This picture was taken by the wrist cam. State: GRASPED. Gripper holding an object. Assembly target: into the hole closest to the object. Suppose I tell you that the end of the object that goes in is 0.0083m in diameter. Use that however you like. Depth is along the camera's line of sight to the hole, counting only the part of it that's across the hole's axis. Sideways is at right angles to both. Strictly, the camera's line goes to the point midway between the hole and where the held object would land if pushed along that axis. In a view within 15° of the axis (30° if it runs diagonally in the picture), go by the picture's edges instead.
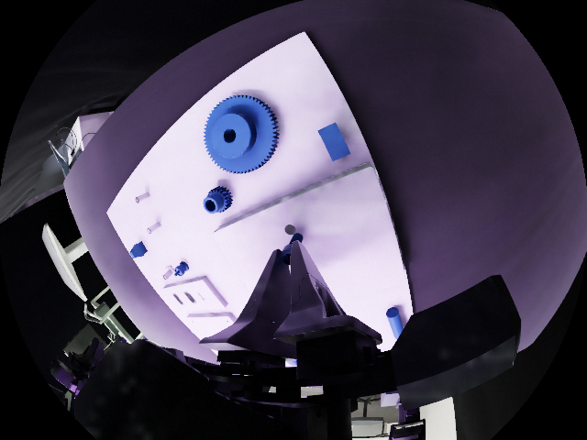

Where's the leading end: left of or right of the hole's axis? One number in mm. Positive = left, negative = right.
-7.9

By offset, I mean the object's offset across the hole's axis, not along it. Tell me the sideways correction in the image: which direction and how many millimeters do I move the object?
Left, 7.9 mm

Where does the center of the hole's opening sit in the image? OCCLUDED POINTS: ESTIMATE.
(290, 229)

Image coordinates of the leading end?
(297, 237)

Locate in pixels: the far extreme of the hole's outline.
(288, 234)

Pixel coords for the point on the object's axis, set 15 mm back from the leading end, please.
(293, 247)

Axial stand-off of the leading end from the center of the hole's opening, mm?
2.0 mm

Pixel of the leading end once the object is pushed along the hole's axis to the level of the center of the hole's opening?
(298, 236)
